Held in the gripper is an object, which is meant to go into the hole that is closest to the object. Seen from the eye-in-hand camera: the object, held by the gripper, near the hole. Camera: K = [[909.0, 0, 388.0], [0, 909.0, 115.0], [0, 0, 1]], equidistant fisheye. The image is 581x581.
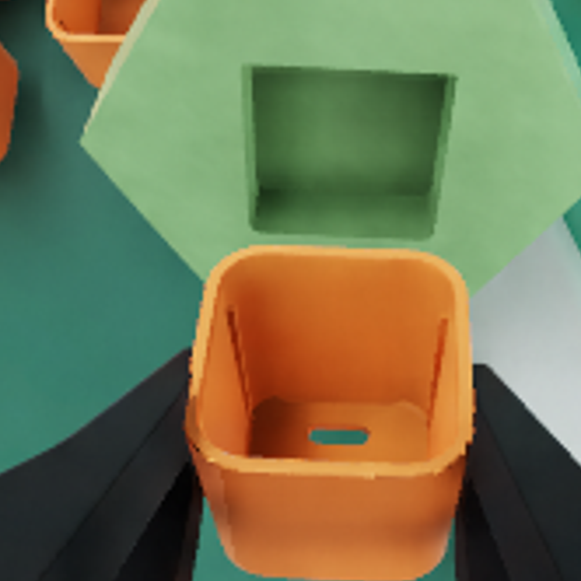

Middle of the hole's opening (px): (344, 159)
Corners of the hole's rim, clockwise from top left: (240, 64), (457, 74), (434, 241), (248, 232)
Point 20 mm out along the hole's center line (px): (340, 247)
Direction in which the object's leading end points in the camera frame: [0.01, -0.64, 0.77]
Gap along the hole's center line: 33.8 mm
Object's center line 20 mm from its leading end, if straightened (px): (335, 450)
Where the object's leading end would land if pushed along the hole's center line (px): (347, 168)
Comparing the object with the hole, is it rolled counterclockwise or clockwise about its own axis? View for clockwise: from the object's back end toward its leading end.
Counterclockwise
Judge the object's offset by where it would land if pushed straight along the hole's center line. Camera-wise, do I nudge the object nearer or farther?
nearer
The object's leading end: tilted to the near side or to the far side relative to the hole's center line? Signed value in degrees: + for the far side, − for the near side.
-1.5
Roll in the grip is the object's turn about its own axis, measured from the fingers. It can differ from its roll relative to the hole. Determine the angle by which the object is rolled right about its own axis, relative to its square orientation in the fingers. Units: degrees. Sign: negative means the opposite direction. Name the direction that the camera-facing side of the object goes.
-1.5
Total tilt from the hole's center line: 1.8 degrees
